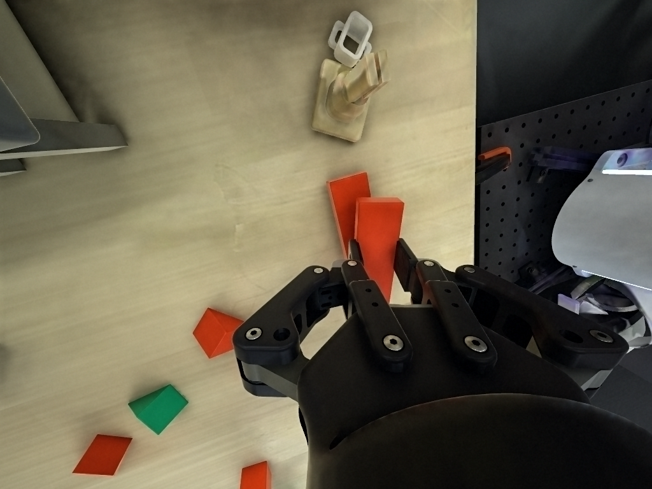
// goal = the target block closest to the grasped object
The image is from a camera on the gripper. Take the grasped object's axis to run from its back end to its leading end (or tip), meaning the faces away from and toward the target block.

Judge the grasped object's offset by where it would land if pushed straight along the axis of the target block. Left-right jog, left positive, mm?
6 mm
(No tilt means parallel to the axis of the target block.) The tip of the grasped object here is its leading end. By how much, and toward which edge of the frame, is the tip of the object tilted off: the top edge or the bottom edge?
6.4° toward the top edge
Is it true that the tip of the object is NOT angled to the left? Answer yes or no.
yes
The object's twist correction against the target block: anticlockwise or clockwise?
The twist correction is anticlockwise.
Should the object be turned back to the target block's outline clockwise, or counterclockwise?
counterclockwise
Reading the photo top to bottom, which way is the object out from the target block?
Toward the bottom
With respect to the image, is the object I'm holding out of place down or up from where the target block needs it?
down
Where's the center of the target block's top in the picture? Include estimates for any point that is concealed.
[359, 232]
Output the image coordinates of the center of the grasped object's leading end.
[372, 253]
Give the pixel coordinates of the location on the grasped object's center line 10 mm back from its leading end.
[374, 259]
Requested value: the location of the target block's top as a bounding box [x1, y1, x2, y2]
[329, 171, 385, 284]
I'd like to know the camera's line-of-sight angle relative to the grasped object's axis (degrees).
30.3
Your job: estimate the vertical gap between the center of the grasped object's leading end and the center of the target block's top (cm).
1.2
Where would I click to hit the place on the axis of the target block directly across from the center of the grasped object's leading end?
[365, 237]
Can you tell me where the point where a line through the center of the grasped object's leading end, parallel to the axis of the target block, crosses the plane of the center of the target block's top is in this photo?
[366, 247]
